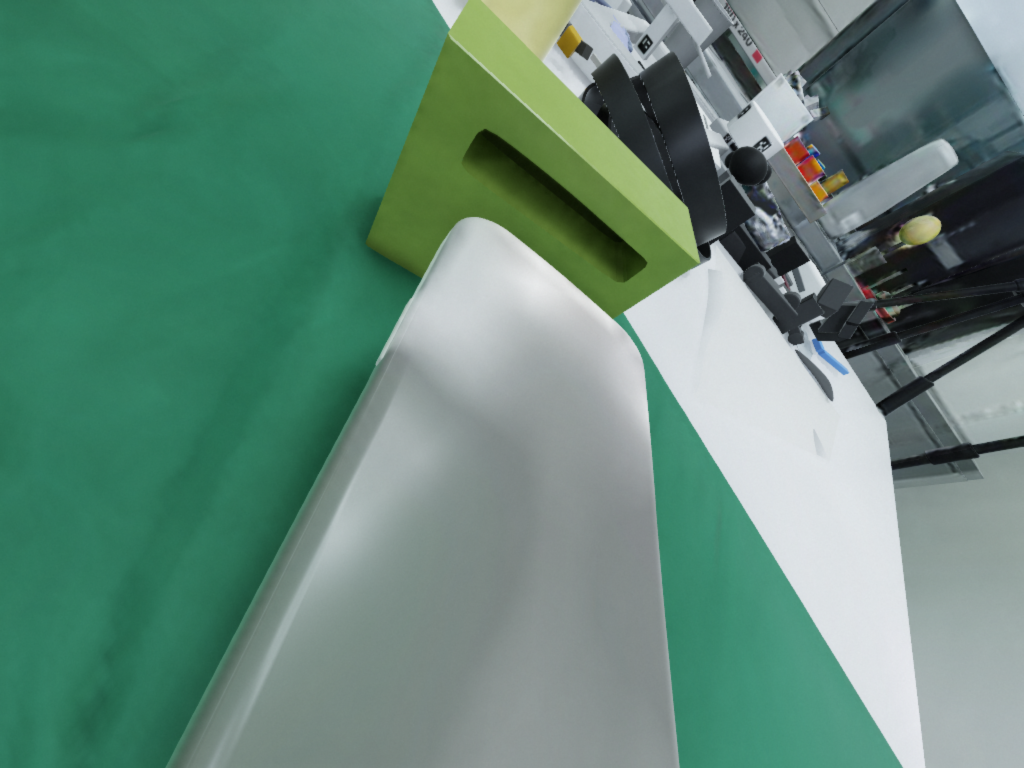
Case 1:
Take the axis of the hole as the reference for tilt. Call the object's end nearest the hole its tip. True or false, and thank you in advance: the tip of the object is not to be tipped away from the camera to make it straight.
True

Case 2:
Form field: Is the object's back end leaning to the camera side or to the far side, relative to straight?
The back end leans 6.8° to the camera side.

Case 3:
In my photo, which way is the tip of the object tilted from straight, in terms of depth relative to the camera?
Away from the camera

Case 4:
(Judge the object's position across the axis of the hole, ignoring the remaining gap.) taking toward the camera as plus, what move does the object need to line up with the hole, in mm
+2 mm

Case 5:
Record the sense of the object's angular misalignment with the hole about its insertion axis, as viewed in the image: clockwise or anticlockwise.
clockwise
